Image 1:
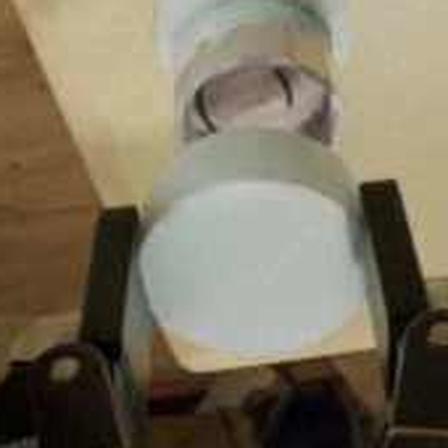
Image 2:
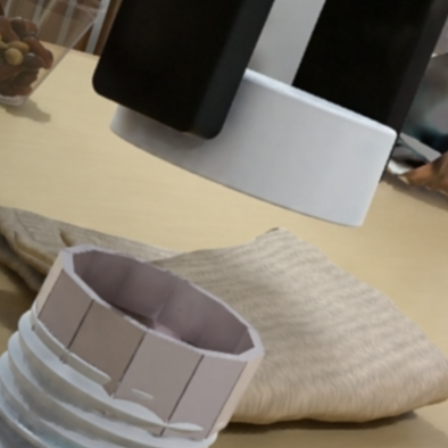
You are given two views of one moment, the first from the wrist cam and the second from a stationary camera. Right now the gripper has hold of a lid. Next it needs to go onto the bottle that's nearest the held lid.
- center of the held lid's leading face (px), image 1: (253, 219)

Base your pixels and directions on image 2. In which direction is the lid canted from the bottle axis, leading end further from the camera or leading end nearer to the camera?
nearer

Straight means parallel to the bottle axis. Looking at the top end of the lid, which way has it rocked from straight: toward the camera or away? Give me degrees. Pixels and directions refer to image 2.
Away from the camera, 5°
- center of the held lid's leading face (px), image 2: (236, 176)

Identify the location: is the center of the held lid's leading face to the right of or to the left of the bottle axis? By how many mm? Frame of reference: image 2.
right, 1.1 mm

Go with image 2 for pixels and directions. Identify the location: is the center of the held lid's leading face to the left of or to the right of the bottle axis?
right

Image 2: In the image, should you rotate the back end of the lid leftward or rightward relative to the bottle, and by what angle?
Rightward, 6°

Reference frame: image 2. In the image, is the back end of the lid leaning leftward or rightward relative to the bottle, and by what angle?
Leftward, 6°

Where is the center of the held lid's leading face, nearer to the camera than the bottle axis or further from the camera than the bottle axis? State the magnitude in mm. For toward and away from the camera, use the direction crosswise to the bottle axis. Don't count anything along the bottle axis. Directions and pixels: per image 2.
nearer, 3.5 mm
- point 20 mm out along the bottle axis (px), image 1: (262, 190)
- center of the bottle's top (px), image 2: (164, 300)
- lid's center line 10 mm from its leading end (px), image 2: (259, 120)
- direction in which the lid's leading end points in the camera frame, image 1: [0.03, -0.48, 0.88]
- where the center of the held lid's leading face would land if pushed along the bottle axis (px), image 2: (167, 308)
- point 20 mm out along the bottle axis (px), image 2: (218, 197)
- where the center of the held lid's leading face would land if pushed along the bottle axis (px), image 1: (251, 136)
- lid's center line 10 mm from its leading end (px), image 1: (254, 252)
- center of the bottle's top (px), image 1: (260, 125)
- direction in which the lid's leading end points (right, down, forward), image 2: [-0.37, 0.93, 0.03]
